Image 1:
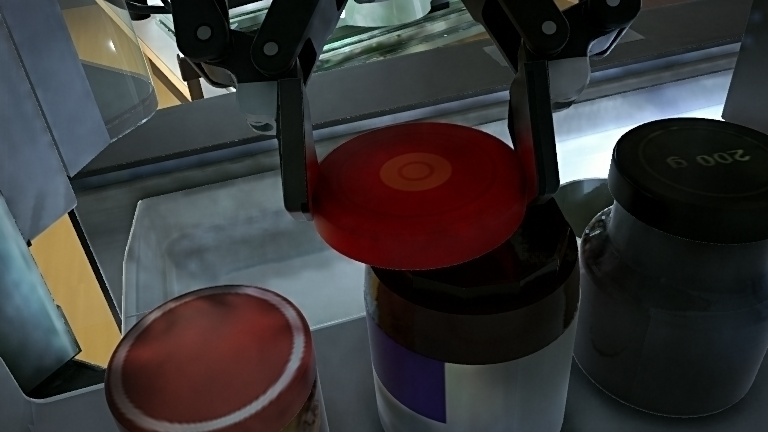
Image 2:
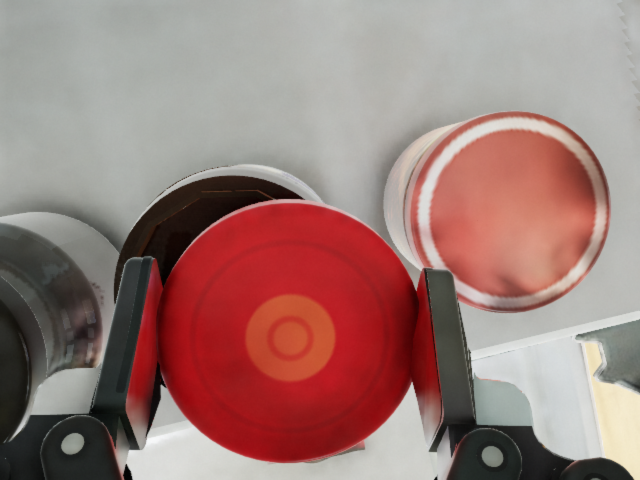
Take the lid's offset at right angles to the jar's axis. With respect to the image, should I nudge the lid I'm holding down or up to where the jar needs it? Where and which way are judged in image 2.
up
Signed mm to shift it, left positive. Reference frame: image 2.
14.9 mm
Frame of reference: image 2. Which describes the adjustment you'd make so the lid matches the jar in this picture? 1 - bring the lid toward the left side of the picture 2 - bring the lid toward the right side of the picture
1
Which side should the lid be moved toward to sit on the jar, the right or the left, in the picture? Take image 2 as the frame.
left
